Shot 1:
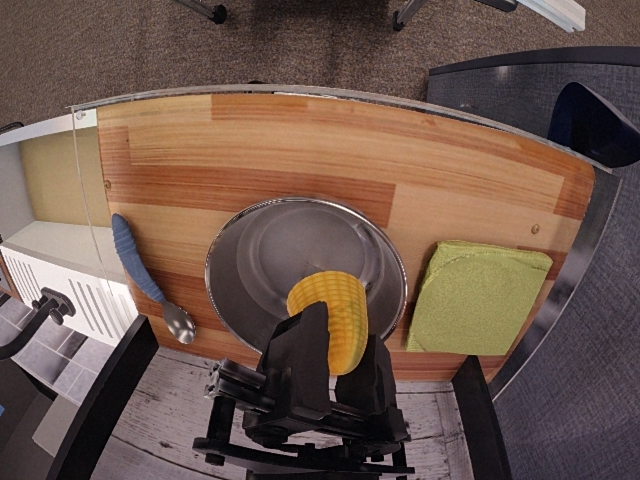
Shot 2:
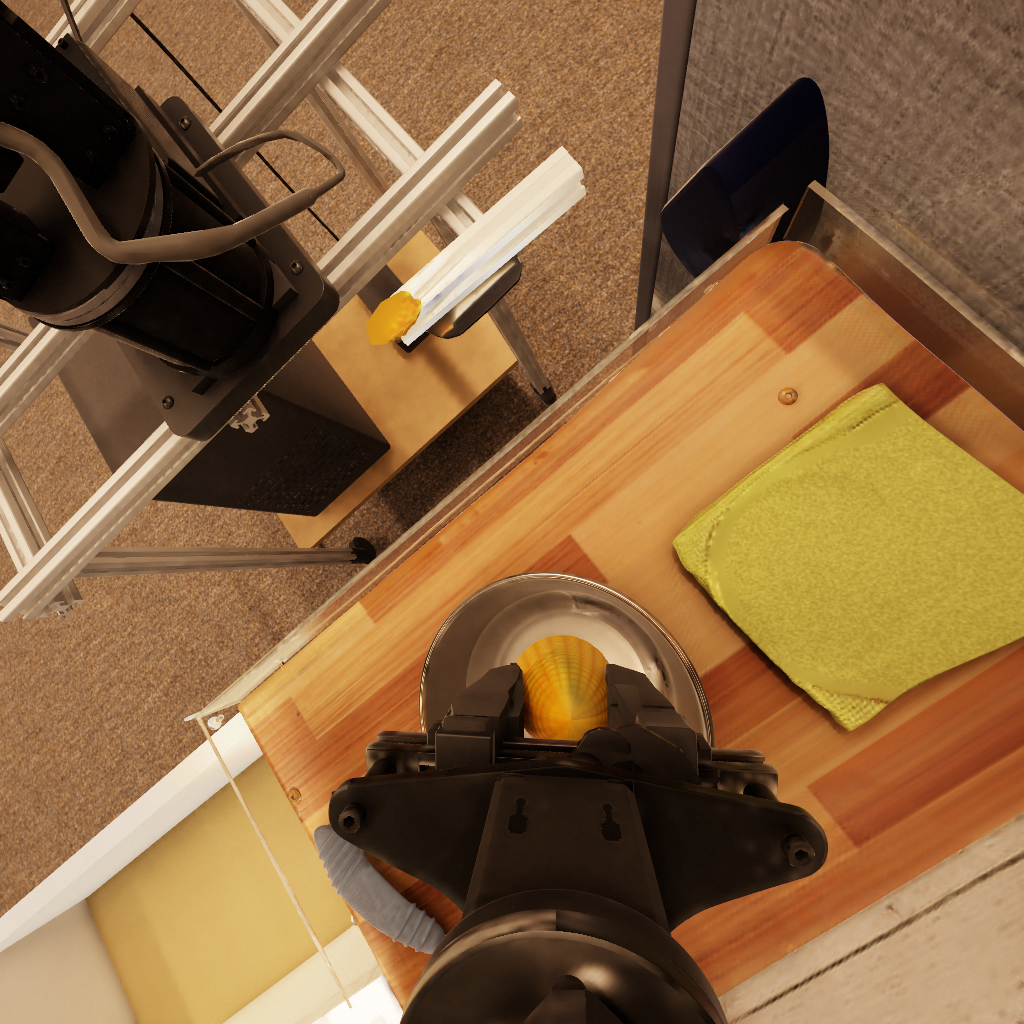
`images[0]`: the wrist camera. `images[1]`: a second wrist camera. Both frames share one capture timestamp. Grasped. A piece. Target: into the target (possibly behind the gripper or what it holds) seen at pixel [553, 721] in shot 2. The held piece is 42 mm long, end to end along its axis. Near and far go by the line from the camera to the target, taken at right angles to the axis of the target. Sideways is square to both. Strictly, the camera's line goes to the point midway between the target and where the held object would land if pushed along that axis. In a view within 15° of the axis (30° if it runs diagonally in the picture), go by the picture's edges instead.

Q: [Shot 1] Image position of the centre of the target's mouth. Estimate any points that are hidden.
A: (302, 303)

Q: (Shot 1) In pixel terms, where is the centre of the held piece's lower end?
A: (326, 302)

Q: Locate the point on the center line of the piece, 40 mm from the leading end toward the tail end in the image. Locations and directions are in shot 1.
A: (341, 368)

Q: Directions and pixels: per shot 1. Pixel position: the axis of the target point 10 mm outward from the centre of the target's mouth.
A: (300, 315)

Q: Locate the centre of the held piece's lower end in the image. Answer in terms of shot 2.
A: (562, 689)

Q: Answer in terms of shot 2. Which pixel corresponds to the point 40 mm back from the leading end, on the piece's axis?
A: (569, 718)

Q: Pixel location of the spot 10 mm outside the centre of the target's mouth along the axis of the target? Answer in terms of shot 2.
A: (549, 731)

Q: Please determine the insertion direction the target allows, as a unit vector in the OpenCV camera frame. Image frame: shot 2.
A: [0.26, 0.08, 0.96]

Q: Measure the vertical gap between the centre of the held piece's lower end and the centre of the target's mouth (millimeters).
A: 6.9 mm

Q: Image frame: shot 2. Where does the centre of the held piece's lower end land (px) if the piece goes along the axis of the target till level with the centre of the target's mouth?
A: (565, 684)

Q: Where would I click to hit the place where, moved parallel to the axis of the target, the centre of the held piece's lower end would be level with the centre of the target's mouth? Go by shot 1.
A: (327, 293)

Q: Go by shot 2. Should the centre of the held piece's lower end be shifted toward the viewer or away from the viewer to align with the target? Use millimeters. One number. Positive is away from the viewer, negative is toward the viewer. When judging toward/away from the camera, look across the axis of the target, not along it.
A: 15.1

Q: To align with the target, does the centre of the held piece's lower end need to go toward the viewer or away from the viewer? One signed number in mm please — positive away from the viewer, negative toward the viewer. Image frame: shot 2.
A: 15.1

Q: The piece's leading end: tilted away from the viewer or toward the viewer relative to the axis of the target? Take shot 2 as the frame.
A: Away

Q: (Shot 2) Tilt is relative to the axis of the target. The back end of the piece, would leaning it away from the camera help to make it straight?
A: Yes

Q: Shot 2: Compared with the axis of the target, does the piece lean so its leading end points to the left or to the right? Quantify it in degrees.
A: Left, 8 degrees

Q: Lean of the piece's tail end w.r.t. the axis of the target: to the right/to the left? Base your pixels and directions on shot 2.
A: Right

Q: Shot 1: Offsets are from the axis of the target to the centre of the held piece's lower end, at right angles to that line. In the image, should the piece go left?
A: Yes

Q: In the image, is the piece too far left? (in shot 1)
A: No
